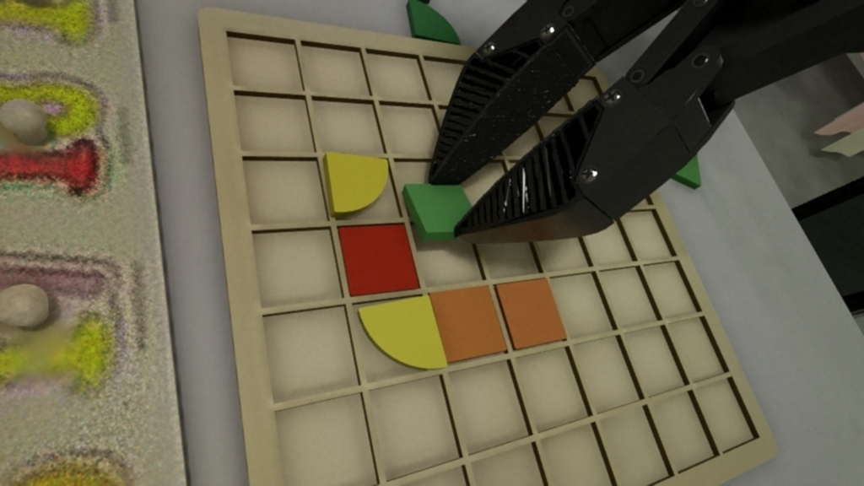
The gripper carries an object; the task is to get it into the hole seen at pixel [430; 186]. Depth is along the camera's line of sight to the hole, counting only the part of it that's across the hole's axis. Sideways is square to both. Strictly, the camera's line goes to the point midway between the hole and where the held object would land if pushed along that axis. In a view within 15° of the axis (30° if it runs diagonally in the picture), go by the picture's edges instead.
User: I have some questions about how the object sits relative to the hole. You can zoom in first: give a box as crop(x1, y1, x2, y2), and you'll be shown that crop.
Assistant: crop(310, 140, 550, 380)
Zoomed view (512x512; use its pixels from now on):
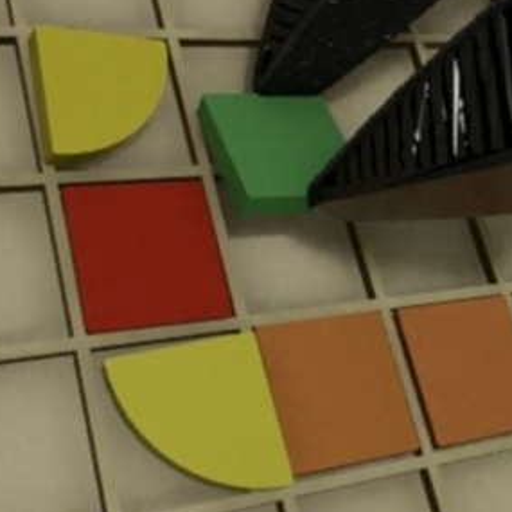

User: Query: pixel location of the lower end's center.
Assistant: [278, 160]

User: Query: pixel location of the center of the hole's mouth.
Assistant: [256, 99]

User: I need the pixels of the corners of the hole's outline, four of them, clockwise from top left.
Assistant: [176, 37], [299, 39], [335, 159], [208, 165]

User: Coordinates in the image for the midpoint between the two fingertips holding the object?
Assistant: [290, 156]

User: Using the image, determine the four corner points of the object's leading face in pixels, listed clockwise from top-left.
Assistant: [194, 111], [311, 112], [363, 209], [240, 216]

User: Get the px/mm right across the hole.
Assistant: 5.0

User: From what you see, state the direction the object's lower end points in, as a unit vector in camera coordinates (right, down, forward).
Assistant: [-0.33, 0.65, 0.68]

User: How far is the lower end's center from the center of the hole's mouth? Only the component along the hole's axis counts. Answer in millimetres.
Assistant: 4.6 mm

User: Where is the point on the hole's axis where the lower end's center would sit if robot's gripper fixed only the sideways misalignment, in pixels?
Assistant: [265, 87]

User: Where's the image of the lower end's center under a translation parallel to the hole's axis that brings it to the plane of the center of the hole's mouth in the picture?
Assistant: [269, 171]

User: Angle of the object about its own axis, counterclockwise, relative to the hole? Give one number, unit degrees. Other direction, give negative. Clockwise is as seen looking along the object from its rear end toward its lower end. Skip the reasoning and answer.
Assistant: 0

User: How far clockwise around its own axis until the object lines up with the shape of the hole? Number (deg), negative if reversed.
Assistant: 0

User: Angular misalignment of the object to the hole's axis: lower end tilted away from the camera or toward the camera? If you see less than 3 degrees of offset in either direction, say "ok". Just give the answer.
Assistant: Toward

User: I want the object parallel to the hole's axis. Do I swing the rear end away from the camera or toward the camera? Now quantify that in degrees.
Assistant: 13 degrees toward

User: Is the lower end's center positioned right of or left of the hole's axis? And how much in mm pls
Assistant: 10.9 mm right

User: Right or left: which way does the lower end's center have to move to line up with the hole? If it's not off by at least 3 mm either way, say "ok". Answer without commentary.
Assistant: Left

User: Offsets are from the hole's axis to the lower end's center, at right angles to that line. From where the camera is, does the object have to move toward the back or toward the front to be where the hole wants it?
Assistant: back

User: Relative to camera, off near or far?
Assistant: Near

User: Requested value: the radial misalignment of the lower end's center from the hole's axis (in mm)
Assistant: 16.1
